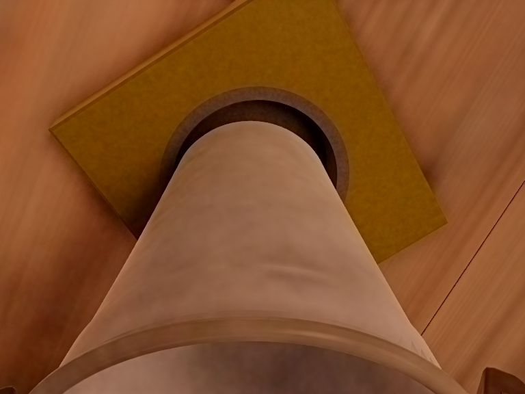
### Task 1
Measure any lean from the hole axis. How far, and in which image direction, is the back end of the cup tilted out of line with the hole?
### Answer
10° to the left
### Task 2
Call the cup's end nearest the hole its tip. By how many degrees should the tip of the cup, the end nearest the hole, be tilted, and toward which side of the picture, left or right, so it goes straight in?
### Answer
10° to the left
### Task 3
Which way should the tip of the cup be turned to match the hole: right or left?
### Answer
Left
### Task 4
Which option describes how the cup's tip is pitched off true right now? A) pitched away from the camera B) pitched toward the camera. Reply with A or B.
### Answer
B
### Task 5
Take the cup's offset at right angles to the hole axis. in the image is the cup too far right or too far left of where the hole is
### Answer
too far left
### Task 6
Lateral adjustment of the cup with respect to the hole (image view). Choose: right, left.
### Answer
Right
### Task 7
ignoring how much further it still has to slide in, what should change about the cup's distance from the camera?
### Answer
make it farther
